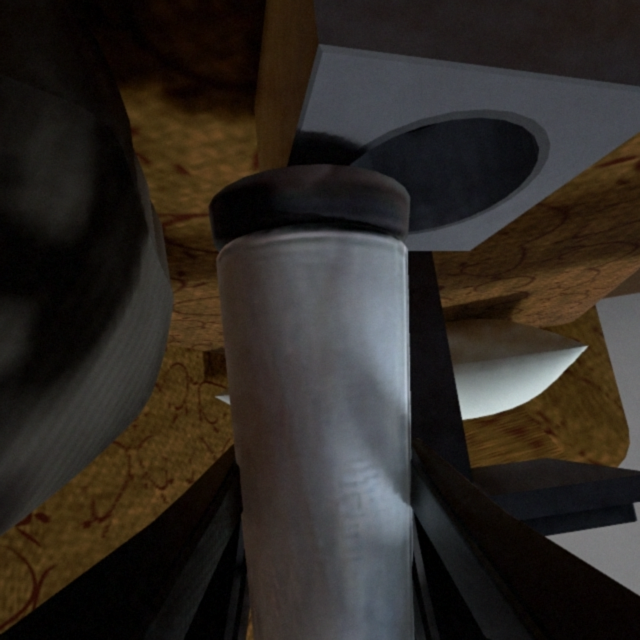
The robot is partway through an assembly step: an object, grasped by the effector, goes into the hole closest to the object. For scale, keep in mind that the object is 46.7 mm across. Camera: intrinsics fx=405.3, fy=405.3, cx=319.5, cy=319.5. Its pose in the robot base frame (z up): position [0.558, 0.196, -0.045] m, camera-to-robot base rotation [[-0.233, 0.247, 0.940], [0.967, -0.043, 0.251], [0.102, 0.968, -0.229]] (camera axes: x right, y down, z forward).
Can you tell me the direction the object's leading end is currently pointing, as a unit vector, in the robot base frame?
[-0.10, 0.02, -1.00]
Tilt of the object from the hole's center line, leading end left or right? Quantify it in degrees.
right, 3 deg
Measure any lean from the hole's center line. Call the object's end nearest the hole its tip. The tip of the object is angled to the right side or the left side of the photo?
It is angled to the right side.
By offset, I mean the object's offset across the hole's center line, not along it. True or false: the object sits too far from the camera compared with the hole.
False
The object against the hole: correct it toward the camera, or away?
away
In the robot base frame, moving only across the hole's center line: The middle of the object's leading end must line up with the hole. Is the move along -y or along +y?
+y
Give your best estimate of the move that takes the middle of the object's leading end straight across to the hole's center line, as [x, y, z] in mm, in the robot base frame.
[-5.3, 29.7, 0.0]
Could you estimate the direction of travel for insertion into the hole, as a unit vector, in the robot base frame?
[0.00, 0.00, -1.00]
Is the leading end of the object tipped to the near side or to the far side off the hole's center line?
near side
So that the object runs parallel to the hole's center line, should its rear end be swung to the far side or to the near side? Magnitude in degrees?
near side, 5 deg
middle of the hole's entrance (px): (429, 188)
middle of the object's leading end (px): (310, 214)
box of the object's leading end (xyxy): [208, 162, 409, 246]
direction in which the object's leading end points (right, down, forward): [-0.06, -0.99, 0.14]
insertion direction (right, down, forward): [-0.10, -0.97, 0.23]
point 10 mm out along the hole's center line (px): (436, 225)
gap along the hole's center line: 5.1 mm
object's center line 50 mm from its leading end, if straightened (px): (333, 431)
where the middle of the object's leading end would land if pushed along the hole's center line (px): (308, 195)
